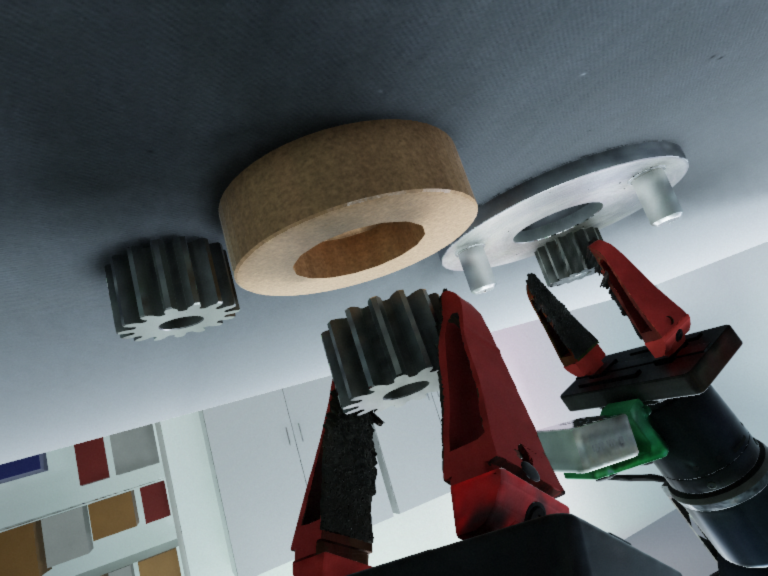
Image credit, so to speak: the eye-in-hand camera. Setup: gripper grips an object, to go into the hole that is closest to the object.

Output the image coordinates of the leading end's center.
[381, 320]
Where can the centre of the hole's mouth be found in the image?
[360, 252]
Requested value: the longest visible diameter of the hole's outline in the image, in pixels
136 px
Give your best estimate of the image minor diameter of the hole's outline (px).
42 px
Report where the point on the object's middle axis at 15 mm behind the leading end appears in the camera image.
[395, 361]
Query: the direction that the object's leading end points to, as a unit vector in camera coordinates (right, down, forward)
[-0.31, -0.86, 0.41]
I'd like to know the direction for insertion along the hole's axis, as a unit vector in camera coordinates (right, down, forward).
[-0.29, -0.93, 0.22]
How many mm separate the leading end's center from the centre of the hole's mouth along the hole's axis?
25 mm
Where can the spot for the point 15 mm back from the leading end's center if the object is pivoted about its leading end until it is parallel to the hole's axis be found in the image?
[395, 363]
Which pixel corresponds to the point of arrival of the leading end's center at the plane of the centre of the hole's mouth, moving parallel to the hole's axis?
[360, 252]
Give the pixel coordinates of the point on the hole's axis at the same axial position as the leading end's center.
[381, 320]
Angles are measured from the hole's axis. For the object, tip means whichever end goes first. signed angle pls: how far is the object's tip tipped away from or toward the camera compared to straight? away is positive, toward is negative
+12°
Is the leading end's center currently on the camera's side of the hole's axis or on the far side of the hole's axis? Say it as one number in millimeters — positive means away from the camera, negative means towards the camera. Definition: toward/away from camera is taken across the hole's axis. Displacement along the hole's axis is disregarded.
0
